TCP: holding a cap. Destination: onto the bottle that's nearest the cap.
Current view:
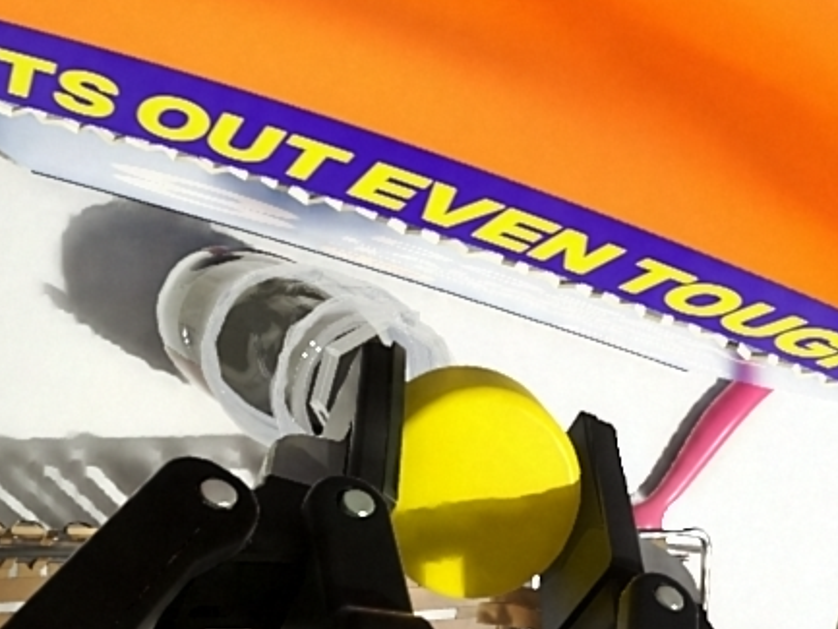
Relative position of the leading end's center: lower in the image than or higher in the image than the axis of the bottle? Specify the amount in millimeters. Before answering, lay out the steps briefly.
Leading end at (461, 468), bottle at (395, 398)
Gap along the axis ≈ 31.7 mm
Pushed straight on, it lands at (421, 441)
Its miss has a component of 43.7 px down in the image
Scale that way ≈ 5.1 px/mm
Offset = 43.7 / 5.1 = 8.6 mm
Answer: Lower, 8.6 mm

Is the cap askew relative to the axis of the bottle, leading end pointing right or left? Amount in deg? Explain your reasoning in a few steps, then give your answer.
Leading end at (461, 468)
10 mm back along its center line: (472, 486)
If it were straight, that would be at (476, 478)
The difference has a component of 3.3 px left
At about 6.0 px/mm, that's 3.3 / 6.0 = 0.5 mm
Its rear end leans asin(0.5 / 10) = 3° that way, so its leading end points right
Answer: Right, 3°

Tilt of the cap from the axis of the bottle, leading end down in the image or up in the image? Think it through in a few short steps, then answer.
Leading end at (461, 468)
10 mm back along its center line: (472, 486)
If it were straight, that would be at (476, 478)
The difference has a component of 7.2 px down in the image
At about 6.12 px/mm, that's 7.2 / 6.12 = 1.2 mm
Its rear end leans asin(1.2 / 10) = 7° that way, so its leading end points up in the image
Answer: Up
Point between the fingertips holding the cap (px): (468, 423)
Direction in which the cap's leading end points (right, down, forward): [-0.11, -0.30, 0.95]
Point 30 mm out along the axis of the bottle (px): (429, 417)
